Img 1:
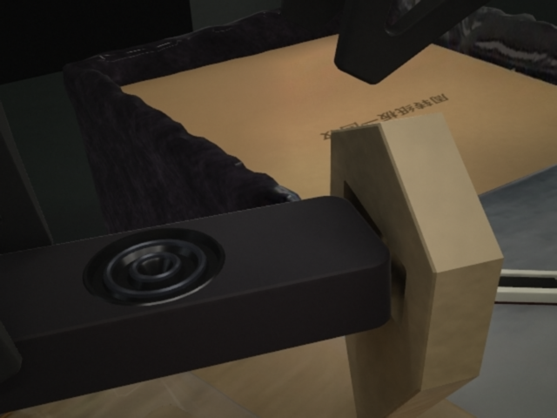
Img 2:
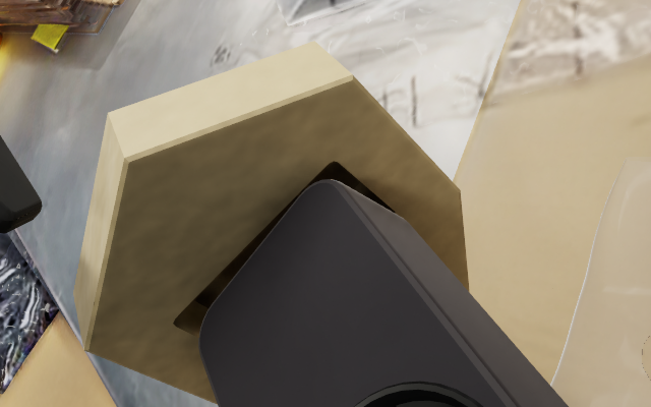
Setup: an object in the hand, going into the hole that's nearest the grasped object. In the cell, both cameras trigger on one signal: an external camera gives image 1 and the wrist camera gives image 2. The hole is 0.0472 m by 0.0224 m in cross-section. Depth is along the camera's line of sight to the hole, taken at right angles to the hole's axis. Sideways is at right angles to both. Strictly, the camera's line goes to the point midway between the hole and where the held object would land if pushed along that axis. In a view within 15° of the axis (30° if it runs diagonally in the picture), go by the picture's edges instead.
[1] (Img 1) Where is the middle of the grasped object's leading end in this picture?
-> (370, 251)

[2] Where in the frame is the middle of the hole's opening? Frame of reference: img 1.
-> (370, 249)

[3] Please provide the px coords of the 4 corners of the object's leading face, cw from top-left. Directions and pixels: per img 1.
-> (348, 195), (397, 254), (395, 314), (348, 249)

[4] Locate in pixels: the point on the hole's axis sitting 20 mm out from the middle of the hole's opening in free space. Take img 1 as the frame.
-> (306, 263)

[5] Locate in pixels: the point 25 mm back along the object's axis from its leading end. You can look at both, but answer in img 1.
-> (289, 266)

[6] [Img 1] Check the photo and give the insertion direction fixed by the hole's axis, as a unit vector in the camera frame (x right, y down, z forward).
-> [0.96, -0.19, 0.20]

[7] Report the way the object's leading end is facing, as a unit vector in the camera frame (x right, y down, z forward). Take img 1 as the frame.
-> [0.97, -0.16, 0.20]

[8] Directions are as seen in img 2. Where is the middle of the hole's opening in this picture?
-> (285, 266)

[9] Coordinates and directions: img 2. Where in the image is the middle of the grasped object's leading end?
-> (289, 263)

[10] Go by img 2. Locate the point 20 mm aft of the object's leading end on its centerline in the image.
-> (326, 328)

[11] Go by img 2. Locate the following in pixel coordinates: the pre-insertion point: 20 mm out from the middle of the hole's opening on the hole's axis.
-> (324, 331)

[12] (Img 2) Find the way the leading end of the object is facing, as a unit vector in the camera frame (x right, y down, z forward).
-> [-0.38, -0.53, 0.76]

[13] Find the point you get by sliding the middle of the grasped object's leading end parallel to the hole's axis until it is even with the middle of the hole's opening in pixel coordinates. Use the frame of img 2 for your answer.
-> (288, 262)

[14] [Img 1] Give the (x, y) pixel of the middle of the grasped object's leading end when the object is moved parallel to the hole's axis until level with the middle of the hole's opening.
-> (371, 251)

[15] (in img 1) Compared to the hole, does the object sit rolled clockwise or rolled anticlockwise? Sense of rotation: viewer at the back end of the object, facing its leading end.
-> anticlockwise

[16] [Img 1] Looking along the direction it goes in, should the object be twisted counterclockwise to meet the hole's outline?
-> No.

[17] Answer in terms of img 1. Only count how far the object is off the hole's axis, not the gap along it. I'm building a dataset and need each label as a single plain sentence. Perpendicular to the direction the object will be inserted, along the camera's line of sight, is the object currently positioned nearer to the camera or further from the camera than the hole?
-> It is positioned nearer to the camera.

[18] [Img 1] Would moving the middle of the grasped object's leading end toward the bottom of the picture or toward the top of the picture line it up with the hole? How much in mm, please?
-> up, 0.5 mm
